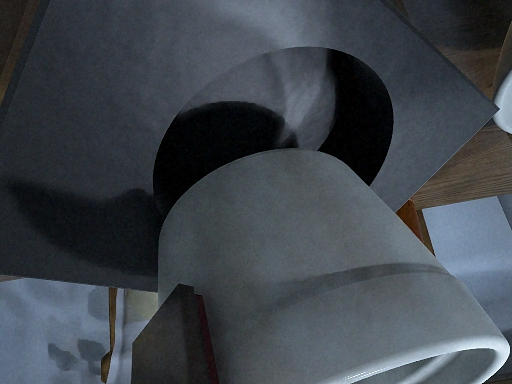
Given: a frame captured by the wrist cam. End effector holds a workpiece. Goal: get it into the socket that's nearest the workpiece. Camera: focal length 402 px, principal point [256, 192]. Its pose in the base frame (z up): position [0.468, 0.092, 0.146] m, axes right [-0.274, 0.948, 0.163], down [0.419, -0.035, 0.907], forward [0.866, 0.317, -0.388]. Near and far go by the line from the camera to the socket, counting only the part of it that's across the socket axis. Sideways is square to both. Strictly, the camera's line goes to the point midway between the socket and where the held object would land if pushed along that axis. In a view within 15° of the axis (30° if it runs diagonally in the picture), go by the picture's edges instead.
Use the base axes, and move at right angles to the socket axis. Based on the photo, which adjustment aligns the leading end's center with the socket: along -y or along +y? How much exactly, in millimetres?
+y, 3 mm

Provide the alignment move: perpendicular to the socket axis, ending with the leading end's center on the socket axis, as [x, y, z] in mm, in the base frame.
[-19.1, 3.4, -8.9]

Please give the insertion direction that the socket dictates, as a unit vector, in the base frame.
[0.41, -0.07, -0.91]

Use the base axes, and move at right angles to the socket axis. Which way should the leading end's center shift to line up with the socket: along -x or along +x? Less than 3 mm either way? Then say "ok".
-x

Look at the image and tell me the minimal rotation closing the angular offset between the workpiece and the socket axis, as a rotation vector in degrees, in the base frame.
[-1, -4, 0]

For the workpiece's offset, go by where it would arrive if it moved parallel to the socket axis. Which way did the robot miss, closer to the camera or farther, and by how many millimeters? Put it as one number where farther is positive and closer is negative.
+16 mm

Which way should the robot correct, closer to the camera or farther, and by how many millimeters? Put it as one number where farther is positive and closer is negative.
-16 mm

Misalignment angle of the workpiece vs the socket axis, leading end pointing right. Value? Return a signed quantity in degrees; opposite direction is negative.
3.0

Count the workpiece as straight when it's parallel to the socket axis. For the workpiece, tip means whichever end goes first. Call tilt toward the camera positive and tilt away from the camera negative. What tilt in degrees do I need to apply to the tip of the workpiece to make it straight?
-2.7°

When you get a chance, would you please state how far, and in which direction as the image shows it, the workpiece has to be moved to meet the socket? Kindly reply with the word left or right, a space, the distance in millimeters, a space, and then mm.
right 14 mm

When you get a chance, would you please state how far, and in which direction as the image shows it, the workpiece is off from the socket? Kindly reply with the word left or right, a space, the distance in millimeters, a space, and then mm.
left 14 mm

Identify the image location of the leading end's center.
[261, 224]

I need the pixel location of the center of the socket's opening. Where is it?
[281, 170]

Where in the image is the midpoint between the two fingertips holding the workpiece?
[193, 325]

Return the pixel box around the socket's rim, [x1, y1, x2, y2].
[152, 46, 392, 254]

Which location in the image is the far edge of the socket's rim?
[311, 235]

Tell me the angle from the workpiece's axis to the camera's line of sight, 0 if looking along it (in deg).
54.0 deg

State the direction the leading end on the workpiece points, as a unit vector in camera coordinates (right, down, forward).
[-0.29, -0.70, 0.65]

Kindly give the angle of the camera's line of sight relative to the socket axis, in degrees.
45.5 deg

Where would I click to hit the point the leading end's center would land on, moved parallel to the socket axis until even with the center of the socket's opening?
[259, 218]

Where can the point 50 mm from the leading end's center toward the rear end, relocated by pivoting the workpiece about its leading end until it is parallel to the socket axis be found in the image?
[325, 359]
